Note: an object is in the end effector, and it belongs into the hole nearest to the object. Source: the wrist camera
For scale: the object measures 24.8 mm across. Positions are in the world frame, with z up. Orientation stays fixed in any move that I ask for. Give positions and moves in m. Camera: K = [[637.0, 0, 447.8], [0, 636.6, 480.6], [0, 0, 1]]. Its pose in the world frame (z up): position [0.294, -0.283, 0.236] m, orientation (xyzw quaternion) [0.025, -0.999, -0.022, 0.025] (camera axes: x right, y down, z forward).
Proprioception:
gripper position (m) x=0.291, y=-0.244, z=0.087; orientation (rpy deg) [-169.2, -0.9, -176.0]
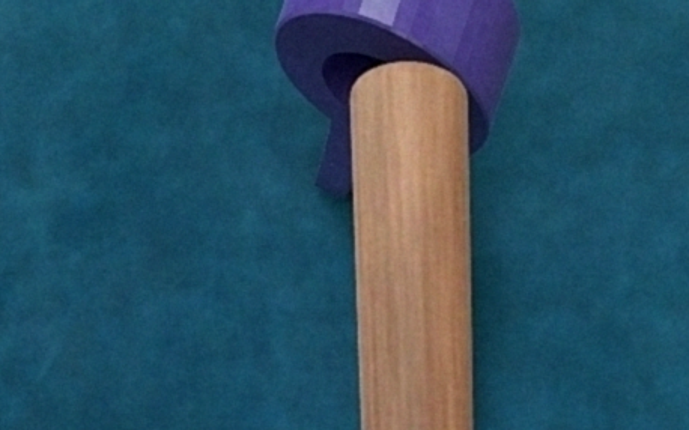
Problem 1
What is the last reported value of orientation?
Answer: [-169.2, -0.9, -176.0]
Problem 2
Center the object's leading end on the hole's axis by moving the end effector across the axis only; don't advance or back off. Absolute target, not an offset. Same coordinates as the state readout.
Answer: x=0.299, y=-0.246, z=0.069
